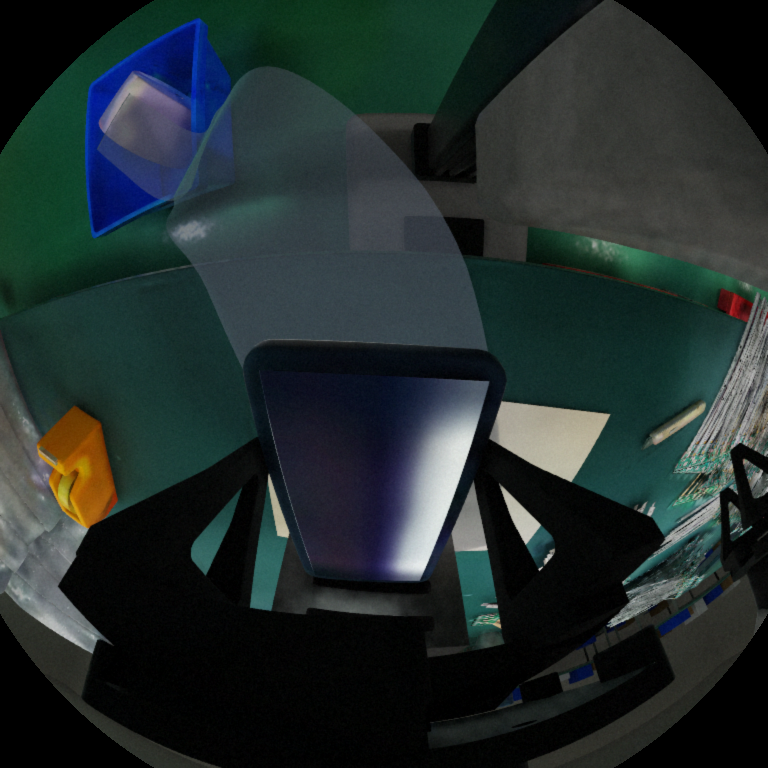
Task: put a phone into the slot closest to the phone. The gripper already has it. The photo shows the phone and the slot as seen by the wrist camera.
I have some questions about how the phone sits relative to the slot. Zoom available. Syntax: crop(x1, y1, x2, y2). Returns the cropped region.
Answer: crop(210, 270, 600, 660)
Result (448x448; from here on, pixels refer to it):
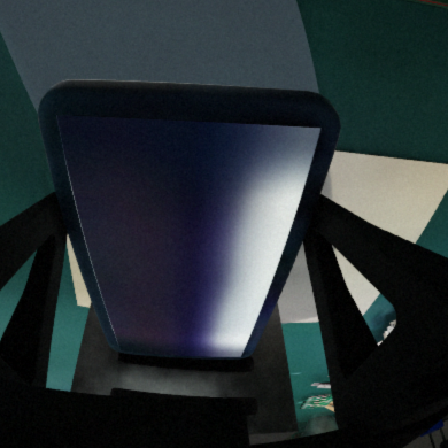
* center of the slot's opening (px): (186, 361)
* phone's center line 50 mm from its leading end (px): (181, 317)
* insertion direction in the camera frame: [-0.17, 0.86, 0.47]
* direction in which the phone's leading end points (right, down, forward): [-0.05, 0.84, 0.55]
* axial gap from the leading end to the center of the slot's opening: 12 mm
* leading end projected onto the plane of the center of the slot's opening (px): (178, 360)
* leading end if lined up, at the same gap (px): (189, 353)
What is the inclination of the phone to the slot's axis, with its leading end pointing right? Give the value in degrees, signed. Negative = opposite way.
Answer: 6
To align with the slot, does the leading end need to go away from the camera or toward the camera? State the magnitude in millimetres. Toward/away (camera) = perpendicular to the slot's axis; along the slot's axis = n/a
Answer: away, 1 mm
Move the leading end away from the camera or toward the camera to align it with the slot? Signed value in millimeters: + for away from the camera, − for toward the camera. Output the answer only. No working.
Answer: 1
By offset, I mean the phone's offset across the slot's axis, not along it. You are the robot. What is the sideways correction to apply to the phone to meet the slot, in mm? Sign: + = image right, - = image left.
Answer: +5 mm
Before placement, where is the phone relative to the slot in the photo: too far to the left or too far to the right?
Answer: It's too far to the left.
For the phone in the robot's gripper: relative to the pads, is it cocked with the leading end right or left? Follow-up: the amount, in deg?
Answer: left, 1°
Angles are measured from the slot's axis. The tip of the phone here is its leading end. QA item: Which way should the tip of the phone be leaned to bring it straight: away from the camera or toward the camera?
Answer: The tip should be leaned 6° toward the camera.
